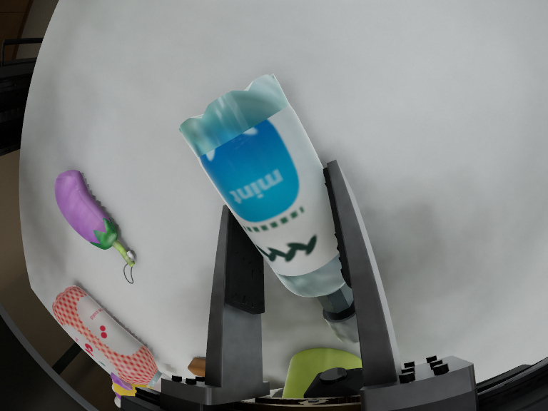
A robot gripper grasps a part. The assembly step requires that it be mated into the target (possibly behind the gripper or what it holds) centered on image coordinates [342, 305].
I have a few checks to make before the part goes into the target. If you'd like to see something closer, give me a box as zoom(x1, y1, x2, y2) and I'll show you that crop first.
zoom(220, 200, 400, 380)
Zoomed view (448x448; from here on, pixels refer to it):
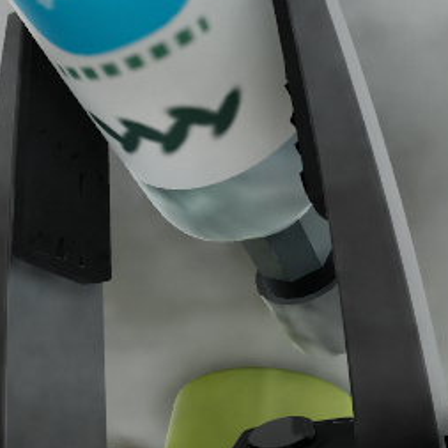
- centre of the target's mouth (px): (304, 262)
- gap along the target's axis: 5 mm
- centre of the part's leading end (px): (294, 246)

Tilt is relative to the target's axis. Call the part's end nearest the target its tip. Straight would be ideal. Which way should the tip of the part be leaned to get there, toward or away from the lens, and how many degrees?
Toward the lens, 8°
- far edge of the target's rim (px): (290, 238)
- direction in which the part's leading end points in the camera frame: [0.47, 0.80, 0.38]

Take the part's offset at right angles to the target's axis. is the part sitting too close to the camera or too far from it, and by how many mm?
too far from the camera, 2 mm
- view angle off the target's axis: 48 degrees
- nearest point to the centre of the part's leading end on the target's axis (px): (297, 249)
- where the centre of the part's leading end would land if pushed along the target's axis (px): (301, 259)
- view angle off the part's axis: 42 degrees
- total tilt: 8 degrees
